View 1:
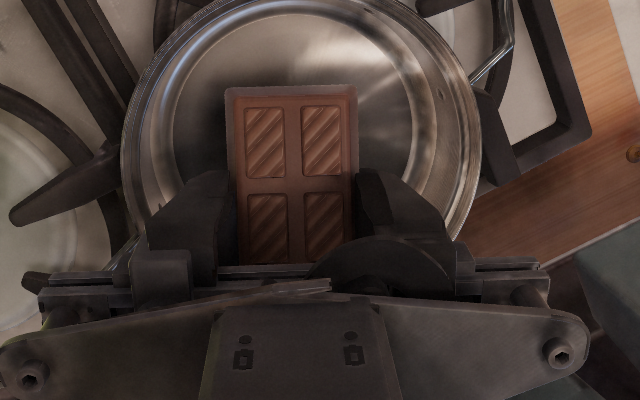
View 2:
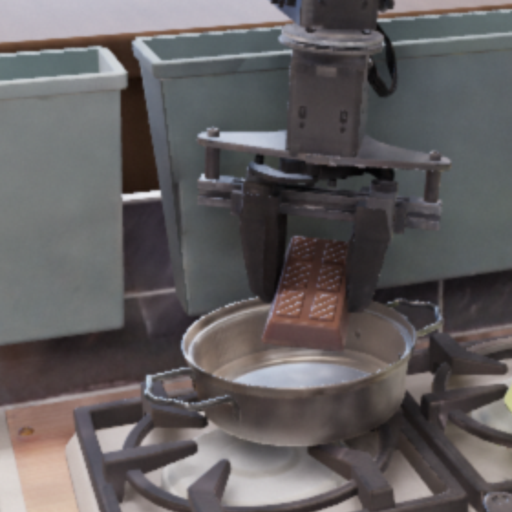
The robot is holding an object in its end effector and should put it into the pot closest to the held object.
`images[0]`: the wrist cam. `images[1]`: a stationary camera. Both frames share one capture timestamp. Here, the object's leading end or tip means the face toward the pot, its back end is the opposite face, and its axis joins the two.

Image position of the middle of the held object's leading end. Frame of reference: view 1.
x=295, y=219

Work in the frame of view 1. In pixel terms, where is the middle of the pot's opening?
x=308, y=166

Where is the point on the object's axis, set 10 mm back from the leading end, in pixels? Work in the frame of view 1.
x=295, y=226

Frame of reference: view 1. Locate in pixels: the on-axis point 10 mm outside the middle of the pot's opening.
x=312, y=178

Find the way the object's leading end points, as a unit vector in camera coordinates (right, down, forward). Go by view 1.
[-0.04, -0.13, 0.99]

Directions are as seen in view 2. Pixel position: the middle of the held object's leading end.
x=313, y=300

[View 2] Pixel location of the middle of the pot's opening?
x=299, y=337

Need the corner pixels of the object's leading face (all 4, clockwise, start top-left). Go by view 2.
x=286, y=252, x=361, y=260, x=343, y=353, x=261, y=344

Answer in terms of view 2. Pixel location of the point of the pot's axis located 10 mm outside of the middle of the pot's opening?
x=298, y=315

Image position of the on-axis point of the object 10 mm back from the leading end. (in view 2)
x=314, y=280

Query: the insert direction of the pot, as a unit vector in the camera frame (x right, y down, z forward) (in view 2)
[0.01, 0.88, 0.47]

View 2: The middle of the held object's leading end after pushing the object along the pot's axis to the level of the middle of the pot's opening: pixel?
x=314, y=327

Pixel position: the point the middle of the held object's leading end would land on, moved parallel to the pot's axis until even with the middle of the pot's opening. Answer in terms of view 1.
x=290, y=203

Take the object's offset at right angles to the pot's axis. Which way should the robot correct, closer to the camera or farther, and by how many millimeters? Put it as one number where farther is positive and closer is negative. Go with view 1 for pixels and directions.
-8 mm

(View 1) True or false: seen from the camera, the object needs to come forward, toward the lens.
True

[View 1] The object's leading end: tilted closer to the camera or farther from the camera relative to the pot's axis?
farther

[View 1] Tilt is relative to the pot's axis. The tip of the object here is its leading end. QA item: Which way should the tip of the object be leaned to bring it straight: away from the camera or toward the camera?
The tip should be leaned 14° toward the camera.

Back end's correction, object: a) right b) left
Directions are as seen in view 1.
a

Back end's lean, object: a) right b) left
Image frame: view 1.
b

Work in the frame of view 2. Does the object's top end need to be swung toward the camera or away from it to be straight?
The top end needs to be swung away from the camera.
